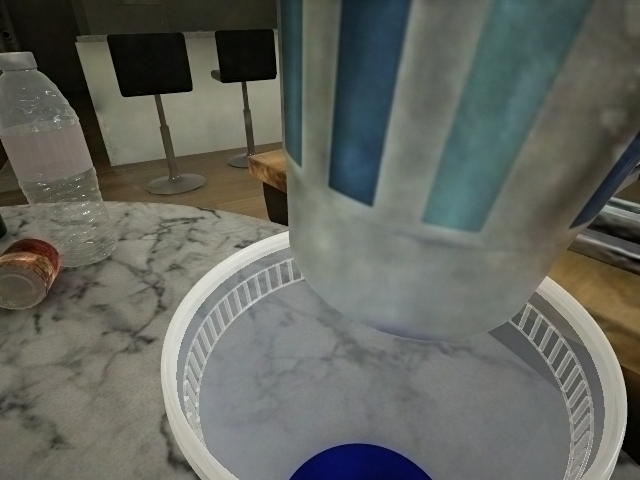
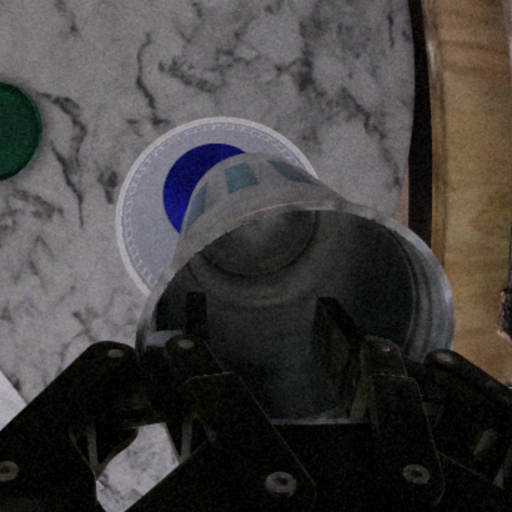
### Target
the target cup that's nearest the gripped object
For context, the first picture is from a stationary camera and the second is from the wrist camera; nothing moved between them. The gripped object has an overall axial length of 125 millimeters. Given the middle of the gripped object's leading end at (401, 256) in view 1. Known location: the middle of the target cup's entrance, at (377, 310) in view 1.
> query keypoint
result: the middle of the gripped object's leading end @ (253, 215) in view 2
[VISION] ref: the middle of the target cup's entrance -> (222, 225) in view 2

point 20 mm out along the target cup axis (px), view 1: (380, 249)

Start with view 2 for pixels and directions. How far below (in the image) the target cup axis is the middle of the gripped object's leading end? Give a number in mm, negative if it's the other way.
-7.5
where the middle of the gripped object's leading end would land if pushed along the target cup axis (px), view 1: (398, 280)
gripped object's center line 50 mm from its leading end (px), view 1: (451, 86)
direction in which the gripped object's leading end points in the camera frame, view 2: [0.02, -0.49, 0.87]

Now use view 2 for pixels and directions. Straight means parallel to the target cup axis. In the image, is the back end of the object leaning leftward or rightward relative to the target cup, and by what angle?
Rightward, 2°

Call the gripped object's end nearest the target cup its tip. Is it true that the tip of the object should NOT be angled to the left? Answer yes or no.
yes
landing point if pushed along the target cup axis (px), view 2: (251, 212)

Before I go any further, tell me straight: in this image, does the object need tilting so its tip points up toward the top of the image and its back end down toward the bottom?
No

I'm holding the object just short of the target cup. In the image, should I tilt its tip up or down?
Down
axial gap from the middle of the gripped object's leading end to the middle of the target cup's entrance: 8.8 mm
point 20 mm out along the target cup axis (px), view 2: (224, 233)
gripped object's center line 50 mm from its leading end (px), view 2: (268, 256)

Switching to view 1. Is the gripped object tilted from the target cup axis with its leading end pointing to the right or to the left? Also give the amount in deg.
left, 9°

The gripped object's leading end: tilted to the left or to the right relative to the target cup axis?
left
